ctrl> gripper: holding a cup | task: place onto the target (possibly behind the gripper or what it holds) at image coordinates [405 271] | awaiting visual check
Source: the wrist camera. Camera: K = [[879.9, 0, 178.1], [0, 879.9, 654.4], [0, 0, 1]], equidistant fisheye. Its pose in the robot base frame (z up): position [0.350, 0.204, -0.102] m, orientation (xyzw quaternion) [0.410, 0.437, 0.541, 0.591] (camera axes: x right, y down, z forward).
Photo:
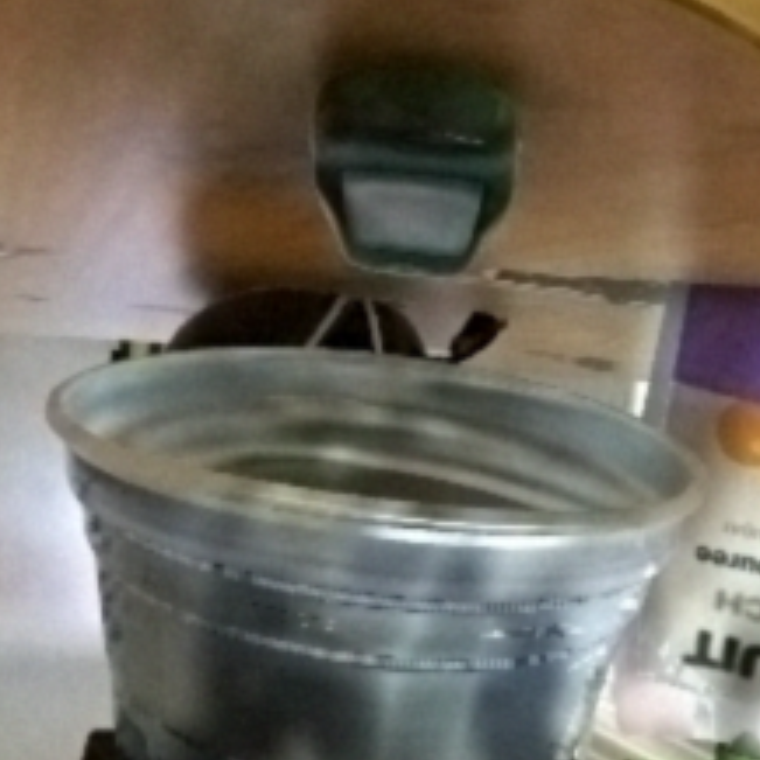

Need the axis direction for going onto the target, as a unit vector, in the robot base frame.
[0.00, 0.00, -1.00]
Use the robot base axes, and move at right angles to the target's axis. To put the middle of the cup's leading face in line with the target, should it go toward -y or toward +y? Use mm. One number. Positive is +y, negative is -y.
+2
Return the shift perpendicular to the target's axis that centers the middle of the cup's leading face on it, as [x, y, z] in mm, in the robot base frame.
[-0.2, 1.9, 0.0]
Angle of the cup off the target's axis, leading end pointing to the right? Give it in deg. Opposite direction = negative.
0
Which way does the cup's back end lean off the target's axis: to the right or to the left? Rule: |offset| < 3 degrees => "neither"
neither
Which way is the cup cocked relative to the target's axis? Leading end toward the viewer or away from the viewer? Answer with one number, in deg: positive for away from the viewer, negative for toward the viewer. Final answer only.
-13
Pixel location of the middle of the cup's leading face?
x=381, y=399
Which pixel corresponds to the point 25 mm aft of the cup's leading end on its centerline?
x=364, y=557
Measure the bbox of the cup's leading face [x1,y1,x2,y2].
[47, 344, 710, 515]
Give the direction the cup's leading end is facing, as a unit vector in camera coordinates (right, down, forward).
[0.03, -0.87, -0.49]
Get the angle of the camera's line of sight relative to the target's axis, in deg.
80
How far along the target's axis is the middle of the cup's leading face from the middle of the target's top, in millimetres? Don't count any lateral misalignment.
19 mm
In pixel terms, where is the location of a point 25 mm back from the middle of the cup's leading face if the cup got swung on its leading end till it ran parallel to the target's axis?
x=364, y=567
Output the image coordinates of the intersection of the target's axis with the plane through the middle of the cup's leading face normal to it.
x=394, y=401
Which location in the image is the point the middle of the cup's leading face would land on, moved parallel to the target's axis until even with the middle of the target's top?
x=392, y=270
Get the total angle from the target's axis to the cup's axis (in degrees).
13
